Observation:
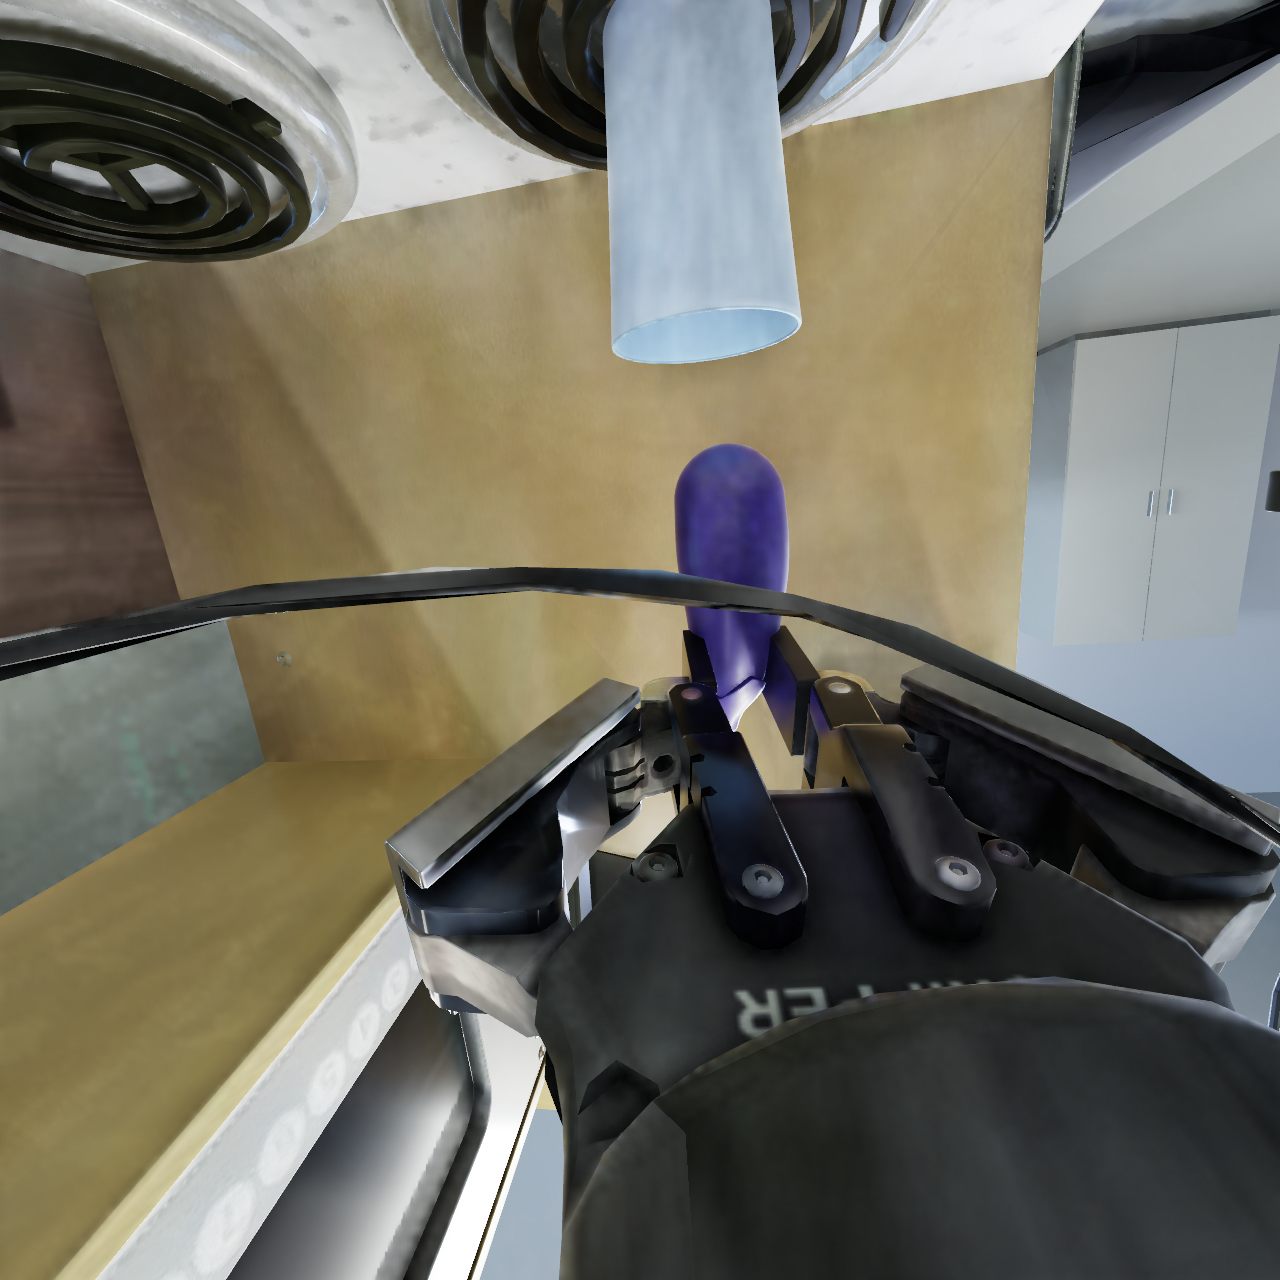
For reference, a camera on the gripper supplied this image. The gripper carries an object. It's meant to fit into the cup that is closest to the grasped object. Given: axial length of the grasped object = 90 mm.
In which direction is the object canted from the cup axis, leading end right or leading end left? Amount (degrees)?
0°
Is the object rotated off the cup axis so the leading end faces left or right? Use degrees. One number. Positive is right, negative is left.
0
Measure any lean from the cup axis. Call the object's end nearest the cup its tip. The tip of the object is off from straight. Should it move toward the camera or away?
away
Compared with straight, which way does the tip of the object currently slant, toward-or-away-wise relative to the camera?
Toward the camera
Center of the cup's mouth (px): [704, 339]
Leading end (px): [724, 443]
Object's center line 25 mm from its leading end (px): [729, 536]
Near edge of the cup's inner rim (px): [702, 312]
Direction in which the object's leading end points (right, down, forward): [-0.10, -0.95, -0.31]
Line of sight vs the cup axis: 77°
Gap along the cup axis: 26.0 mm
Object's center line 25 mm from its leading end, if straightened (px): [729, 537]
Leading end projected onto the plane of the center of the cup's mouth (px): [718, 337]
